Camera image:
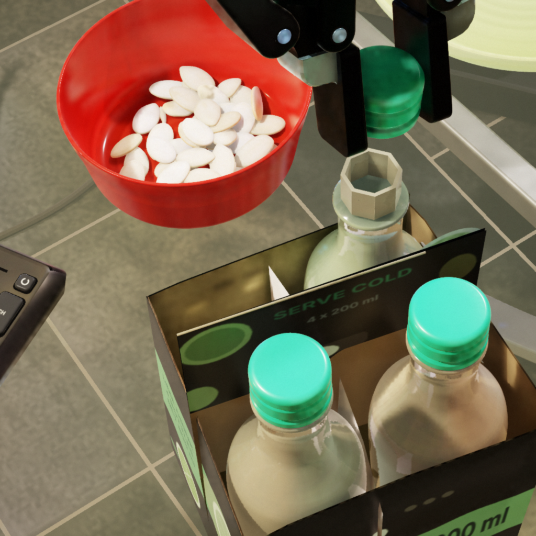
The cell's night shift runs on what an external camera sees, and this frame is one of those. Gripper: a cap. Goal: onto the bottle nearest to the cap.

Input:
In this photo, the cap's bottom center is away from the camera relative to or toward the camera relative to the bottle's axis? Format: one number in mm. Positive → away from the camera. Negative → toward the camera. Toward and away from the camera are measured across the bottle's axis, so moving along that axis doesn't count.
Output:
0.9

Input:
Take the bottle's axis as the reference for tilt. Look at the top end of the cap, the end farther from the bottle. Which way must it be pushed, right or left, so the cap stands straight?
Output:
Left

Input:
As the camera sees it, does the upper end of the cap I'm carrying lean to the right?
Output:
Yes

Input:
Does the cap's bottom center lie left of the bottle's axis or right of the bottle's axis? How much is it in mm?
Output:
Right, 2.0 mm

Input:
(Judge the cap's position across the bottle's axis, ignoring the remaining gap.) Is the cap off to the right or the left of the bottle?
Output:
It's off to the right.
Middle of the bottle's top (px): (371, 171)
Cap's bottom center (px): (379, 108)
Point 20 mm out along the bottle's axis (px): (372, 134)
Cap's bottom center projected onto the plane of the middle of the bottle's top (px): (377, 169)
